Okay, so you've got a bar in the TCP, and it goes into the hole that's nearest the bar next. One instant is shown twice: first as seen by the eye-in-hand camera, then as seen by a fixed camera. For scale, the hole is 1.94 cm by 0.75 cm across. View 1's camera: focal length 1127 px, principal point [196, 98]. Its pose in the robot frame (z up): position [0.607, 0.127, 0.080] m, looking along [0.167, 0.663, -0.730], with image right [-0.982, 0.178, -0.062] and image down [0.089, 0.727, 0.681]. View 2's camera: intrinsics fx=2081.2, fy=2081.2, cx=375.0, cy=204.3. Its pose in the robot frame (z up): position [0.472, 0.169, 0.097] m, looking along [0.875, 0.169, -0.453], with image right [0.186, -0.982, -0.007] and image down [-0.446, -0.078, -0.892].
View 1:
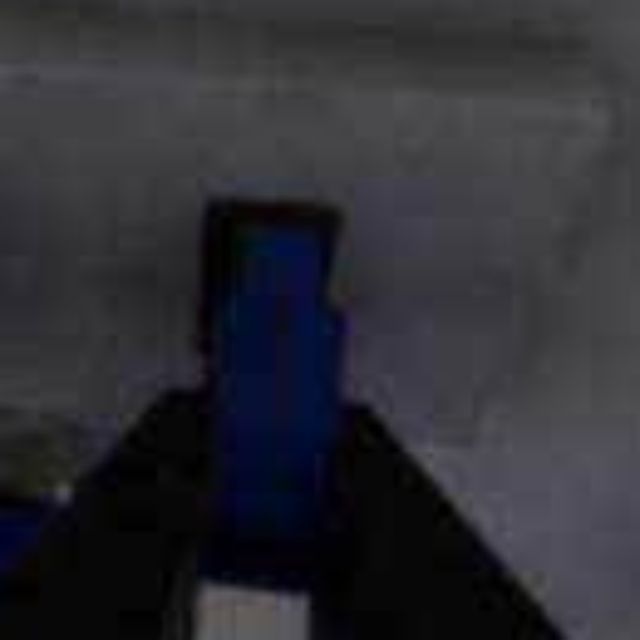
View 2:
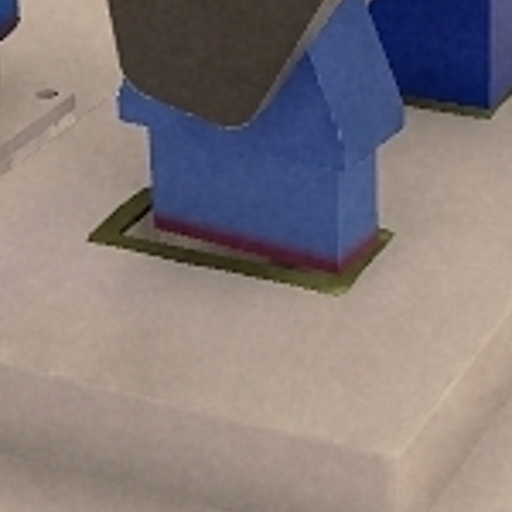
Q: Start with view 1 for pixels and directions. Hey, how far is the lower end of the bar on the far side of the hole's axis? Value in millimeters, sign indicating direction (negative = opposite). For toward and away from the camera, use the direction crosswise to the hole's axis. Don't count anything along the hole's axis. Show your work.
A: View 1: leading end at [264, 276], hole at [262, 289]
View 2: leading end at [265, 235], hole at [237, 235]
Let g be the gap along the axis, d the offset away from view 1's camera, and s the offset to the right in view 1
s ≈ 0.1 mm
In view 1 it looks -1.2 mm out along the axis: 0.79 g + 0.61 d = -1.2
In view 2 it looks 2.3 mm across the axis (right is positive): -0.91 d - 0.41 s = 2.3
Solving: g = 0.5 mm, d = -2.6 mm
So: -2.6
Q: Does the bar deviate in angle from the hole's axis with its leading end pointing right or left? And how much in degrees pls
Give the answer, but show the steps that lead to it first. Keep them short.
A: Leading end at [264, 276]
20 mm back along its center line: [257, 483]
If it were straight, that would be at [259, 482]
The difference has a component of 2.2 px left
At about 12.96 px/mm, that's 2.2 / 12.96 = 0.2 mm
Its tail end leans asin(0.2 / 20) = 1° that way, so its leading end points right
So: right, 1°
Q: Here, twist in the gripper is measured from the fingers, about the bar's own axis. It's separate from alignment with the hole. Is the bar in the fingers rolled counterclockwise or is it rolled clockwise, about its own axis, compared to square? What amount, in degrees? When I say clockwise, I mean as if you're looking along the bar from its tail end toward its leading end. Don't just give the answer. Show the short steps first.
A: Across its leading end, its midline runs from [229, 271] to [298, 281]
Square in the fingers, that would run from [229, 273] to [299, 278]
So it's rolled about 6° clockwise
So: clockwise, 6°
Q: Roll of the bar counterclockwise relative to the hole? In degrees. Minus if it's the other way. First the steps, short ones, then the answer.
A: Across its leading end, its midline runs from [229, 271] to [298, 281]
Matched to the hole, that would run from [229, 273] to [299, 279]
So it's rolled about 5° clockwise
So: -5
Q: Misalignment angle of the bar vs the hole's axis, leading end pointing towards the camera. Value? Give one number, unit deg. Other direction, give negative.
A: 1
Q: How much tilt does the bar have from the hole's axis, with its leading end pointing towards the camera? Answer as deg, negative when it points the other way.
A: 1
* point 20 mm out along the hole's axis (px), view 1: [257, 492]
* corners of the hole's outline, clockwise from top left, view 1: [229, 216], [315, 223], [291, 353], [215, 347]
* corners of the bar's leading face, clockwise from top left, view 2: [153, 228], [196, 199], [378, 243], [339, 275]
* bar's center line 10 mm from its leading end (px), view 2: [260, 125]
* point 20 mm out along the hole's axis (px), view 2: [228, 11]
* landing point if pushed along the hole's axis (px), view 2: [265, 240]
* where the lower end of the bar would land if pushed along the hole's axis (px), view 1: [264, 272]
